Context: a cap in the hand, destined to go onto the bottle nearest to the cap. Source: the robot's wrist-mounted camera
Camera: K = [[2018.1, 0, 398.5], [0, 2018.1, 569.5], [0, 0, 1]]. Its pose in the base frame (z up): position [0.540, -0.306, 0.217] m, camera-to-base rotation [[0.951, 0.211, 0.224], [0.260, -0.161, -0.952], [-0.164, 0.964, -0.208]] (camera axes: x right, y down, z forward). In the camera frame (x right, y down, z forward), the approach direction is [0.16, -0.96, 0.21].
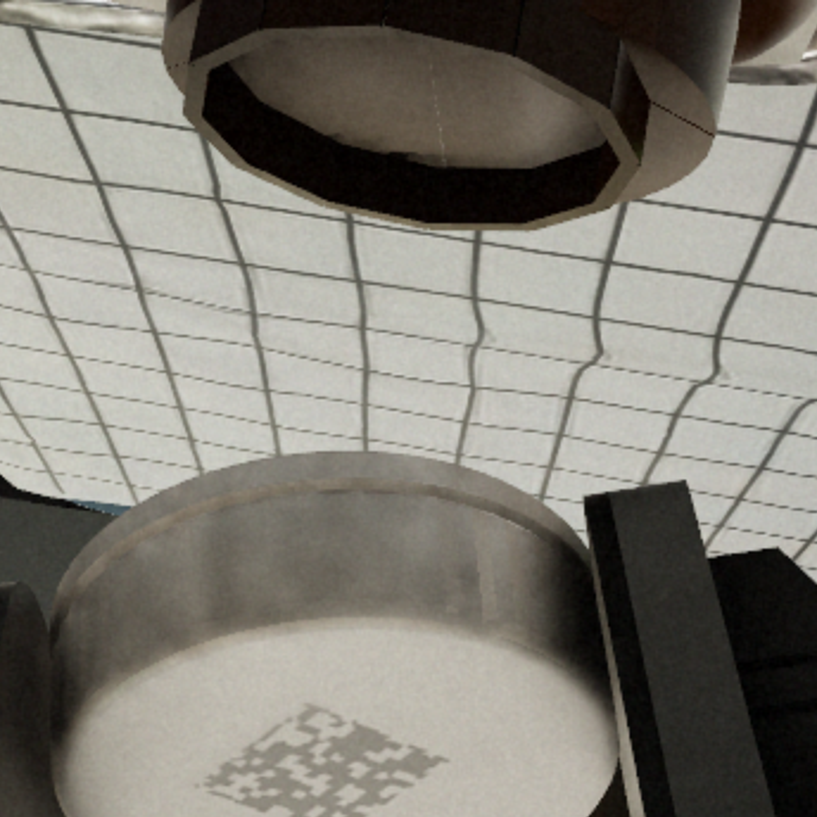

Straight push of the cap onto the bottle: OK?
No. Swing the cap's tail end 11 degrees left and 27 degrees away from the camera, pivoting on its leading end. Move the cap 5.4 mm toward the camera. Then push it straight on.

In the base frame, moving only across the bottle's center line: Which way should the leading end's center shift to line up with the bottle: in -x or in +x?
-x

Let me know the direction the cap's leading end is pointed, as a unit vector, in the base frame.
[-0.10, -0.47, -0.88]

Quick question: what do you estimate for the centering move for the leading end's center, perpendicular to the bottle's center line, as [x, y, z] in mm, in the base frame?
[-1.6, 5.2, 0.0]

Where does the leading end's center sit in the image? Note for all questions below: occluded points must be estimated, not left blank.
(329, 629)

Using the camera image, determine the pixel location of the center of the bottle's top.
(407, 138)

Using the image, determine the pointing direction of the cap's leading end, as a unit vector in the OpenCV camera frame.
[-0.08, -0.79, 0.61]

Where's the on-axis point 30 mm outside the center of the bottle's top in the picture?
(335, 543)

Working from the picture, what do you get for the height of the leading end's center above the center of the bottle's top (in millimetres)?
35.0 mm

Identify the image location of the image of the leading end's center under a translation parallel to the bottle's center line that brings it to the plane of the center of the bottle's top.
(410, 170)

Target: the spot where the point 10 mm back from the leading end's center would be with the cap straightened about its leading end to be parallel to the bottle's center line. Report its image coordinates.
(304, 769)

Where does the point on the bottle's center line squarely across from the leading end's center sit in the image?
(323, 614)
